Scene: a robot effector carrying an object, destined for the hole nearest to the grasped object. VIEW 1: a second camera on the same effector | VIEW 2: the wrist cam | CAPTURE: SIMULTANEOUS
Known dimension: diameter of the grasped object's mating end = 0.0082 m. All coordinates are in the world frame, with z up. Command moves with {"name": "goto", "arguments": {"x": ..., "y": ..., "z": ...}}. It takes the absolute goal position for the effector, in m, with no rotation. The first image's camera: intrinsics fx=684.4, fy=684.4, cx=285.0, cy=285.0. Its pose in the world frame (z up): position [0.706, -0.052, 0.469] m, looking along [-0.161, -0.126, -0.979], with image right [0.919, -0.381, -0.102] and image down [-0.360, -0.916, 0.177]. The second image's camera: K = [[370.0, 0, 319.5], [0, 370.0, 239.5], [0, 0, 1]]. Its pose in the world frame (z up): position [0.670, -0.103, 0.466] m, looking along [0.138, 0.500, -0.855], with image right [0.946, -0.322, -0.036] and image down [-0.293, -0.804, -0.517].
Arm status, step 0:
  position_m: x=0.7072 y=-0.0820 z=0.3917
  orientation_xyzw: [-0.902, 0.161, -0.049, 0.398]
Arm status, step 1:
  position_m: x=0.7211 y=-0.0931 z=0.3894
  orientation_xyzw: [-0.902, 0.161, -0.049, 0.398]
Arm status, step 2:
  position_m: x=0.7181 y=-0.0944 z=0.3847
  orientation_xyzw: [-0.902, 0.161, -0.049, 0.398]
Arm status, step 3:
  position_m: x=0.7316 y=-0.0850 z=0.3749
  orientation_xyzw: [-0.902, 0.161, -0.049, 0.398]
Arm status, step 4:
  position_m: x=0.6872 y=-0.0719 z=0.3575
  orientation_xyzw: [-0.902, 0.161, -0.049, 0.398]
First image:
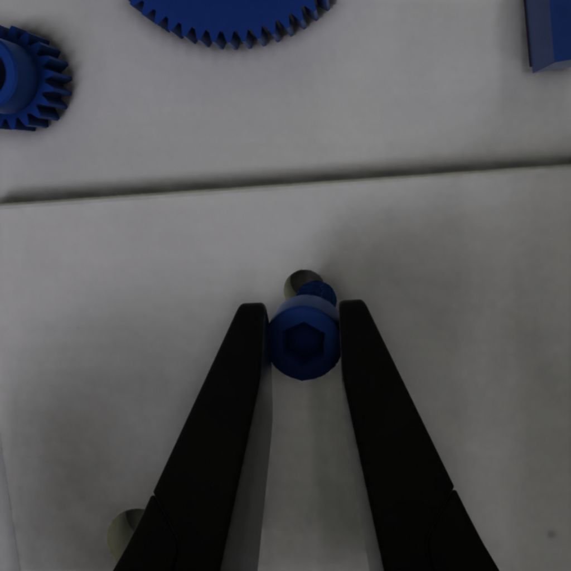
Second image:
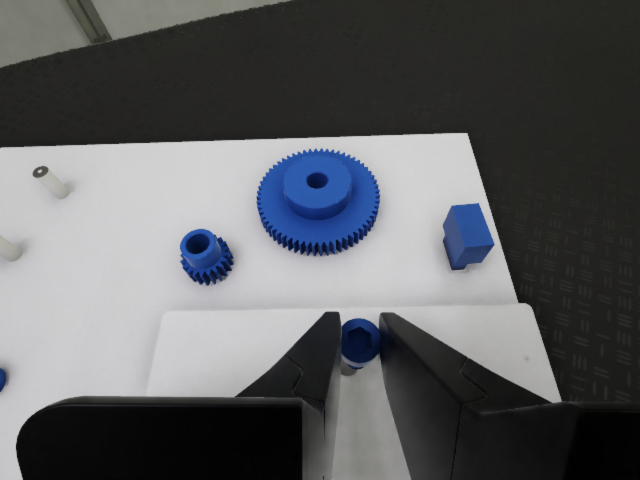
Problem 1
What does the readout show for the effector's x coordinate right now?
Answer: 0.6872 m
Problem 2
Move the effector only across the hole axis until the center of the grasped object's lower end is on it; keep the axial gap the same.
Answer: {"name": "goto", "arguments": {"x": 0.6844, "y": -0.0707, "z": 0.3575}}
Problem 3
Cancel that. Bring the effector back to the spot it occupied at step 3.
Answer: {"name": "goto", "arguments": {"x": 0.7316, "y": -0.0850, "z": 0.3749}}
